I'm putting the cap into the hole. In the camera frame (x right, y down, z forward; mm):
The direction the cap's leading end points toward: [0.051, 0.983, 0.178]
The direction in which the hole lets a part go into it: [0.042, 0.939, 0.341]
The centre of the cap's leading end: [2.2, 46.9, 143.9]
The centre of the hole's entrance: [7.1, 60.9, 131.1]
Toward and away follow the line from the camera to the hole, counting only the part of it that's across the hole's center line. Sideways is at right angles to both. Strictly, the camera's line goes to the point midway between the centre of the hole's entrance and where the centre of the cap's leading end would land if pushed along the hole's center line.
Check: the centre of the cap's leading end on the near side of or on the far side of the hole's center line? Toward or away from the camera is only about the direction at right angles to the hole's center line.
far side
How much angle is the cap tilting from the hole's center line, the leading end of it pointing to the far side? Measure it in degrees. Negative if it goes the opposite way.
-10
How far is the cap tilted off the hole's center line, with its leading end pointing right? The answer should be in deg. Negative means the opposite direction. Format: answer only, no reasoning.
1
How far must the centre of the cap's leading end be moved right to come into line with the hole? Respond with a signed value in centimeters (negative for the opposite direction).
0.46
